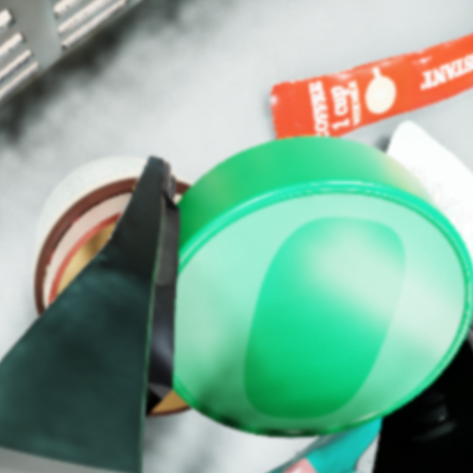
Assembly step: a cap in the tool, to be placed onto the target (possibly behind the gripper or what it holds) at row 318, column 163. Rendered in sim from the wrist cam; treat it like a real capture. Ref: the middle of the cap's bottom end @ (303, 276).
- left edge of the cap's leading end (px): (154, 274)
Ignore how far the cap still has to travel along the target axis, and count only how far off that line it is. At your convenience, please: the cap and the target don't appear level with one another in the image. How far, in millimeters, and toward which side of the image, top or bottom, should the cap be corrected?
Toward the bottom, 13.8 mm
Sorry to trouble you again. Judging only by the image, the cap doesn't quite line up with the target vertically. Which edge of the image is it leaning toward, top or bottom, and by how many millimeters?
Top, 13.8 mm
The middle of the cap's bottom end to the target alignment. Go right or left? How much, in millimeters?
28.9 mm left
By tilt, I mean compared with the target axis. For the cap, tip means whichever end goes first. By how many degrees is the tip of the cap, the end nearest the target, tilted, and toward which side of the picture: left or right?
17° to the right
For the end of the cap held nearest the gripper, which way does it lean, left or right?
left
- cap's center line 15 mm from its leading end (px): (316, 317)
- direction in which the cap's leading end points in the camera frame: [-0.19, -0.47, 0.86]
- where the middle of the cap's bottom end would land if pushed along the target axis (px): (266, 250)
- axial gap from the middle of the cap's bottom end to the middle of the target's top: 21.9 mm
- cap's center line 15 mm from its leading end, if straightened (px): (337, 298)
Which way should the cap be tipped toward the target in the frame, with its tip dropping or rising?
dropping
